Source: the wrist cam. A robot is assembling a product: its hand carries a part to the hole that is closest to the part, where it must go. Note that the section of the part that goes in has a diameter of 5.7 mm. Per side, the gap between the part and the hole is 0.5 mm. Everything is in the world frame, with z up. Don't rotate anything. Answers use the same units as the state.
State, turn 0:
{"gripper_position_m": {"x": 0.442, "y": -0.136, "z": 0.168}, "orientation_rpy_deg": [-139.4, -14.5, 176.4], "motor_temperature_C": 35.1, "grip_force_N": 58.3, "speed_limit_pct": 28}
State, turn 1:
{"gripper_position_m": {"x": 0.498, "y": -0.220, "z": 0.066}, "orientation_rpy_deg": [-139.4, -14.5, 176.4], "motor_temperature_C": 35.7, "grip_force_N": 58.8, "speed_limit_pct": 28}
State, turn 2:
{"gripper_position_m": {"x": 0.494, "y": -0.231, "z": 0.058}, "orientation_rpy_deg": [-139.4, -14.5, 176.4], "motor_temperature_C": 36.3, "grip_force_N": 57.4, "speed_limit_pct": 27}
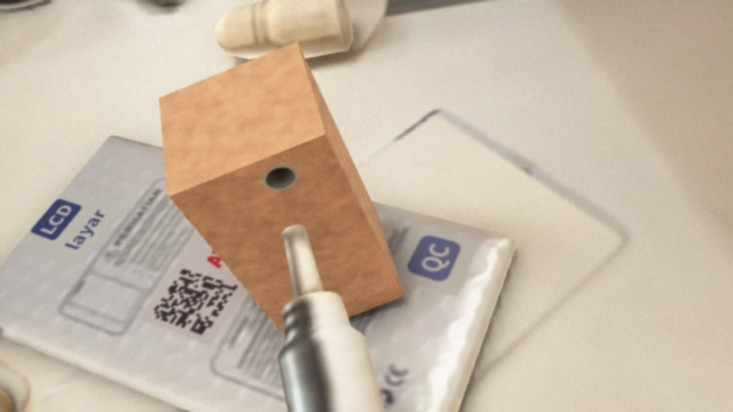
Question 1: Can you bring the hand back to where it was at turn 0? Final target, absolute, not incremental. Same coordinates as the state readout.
{"x": 0.442, "y": -0.136, "z": 0.168}

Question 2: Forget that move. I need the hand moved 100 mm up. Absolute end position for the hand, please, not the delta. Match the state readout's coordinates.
{"x": 0.494, "y": -0.231, "z": 0.158}

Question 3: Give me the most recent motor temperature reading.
36.3 C
